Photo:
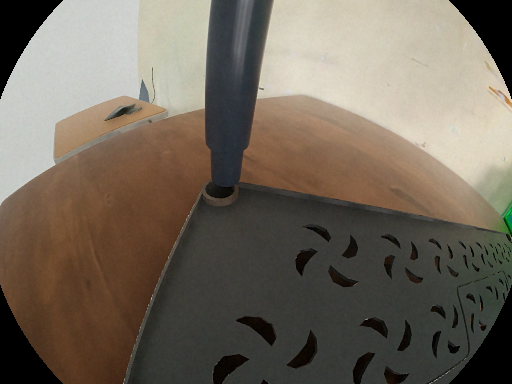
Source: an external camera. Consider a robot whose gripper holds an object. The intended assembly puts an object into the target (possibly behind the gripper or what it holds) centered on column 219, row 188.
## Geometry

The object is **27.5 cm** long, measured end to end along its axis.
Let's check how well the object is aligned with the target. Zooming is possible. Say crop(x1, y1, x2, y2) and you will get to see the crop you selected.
crop(140, 30, 330, 220)
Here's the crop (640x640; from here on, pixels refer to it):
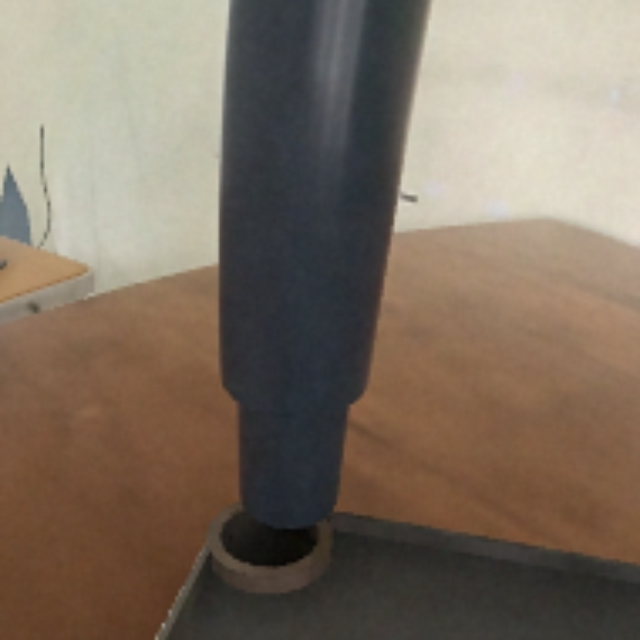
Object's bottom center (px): (288, 491)
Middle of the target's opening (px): (269, 533)
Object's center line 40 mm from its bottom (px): (310, 172)
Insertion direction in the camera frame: [-0.11, 0.75, 0.65]
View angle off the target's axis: 50 degrees
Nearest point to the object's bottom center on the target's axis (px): (268, 494)
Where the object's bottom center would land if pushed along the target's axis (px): (288, 530)
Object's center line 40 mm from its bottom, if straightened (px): (305, 160)
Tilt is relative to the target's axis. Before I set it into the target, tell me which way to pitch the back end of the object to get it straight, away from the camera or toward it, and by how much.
Away from the camera by 8°
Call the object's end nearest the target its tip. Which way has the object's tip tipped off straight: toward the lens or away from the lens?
Away from the lens, by 8°.
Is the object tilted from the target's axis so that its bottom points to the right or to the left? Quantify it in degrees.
Left, 1 degree
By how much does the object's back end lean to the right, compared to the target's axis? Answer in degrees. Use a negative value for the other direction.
+1
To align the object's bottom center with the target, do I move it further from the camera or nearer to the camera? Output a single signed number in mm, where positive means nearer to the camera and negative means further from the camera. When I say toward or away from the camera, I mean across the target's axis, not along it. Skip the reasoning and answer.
+0.6
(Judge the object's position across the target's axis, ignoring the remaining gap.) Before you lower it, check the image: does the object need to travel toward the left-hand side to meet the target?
Yes
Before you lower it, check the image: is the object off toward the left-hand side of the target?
No
